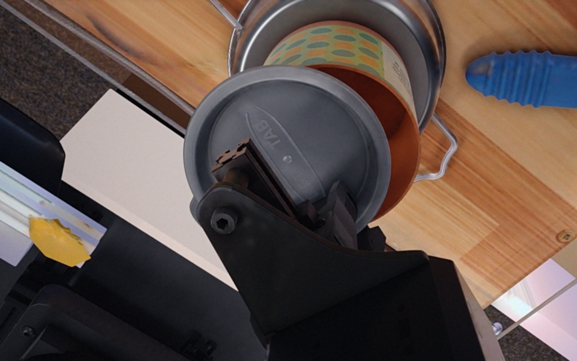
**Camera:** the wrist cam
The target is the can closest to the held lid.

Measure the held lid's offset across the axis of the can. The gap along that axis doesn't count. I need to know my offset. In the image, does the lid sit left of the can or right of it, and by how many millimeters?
Left of it, 12.3 mm
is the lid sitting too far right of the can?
no
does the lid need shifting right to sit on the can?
yes
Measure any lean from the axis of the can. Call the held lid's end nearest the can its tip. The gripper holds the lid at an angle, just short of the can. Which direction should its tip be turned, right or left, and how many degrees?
Left, 3 degrees
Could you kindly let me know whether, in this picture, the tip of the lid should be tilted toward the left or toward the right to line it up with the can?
The tip should be tilted toward the left.
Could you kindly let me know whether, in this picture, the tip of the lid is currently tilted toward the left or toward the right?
The tip is tilted toward the right.
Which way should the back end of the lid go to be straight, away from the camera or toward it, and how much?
Away from the camera, 2 degrees.
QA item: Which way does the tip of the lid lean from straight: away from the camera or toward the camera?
The tip leans 2° away from the camera.
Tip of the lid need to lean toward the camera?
Yes
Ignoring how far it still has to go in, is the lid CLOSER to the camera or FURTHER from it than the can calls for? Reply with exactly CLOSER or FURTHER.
CLOSER
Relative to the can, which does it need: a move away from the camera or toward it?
away
